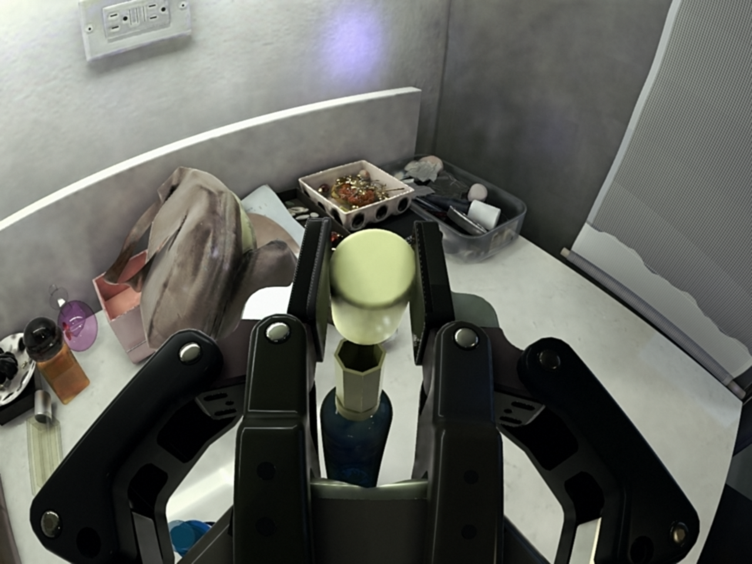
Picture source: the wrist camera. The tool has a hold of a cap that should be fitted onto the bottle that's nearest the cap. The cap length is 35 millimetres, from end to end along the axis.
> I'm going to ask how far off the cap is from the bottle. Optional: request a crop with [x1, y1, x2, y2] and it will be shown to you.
[280, 180, 560, 460]
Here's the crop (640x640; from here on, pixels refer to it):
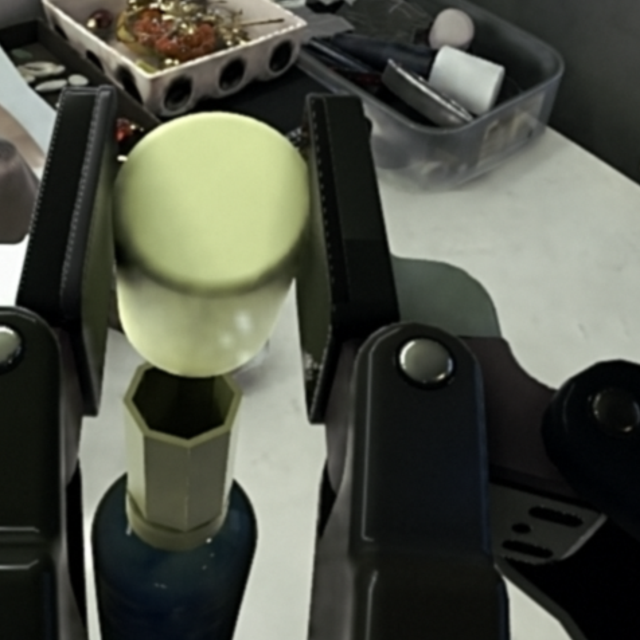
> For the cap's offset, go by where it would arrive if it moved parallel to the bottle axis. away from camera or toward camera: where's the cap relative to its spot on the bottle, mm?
away from camera, 2 mm
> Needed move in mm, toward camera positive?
2 mm
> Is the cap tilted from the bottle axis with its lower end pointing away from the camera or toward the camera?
away
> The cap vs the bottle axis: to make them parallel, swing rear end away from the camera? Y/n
yes
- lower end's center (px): (199, 302)
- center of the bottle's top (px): (183, 397)
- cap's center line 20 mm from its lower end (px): (203, 249)
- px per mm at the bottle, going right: 5.8
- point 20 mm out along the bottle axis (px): (186, 321)
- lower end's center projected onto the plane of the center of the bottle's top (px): (195, 387)
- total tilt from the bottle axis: 22°
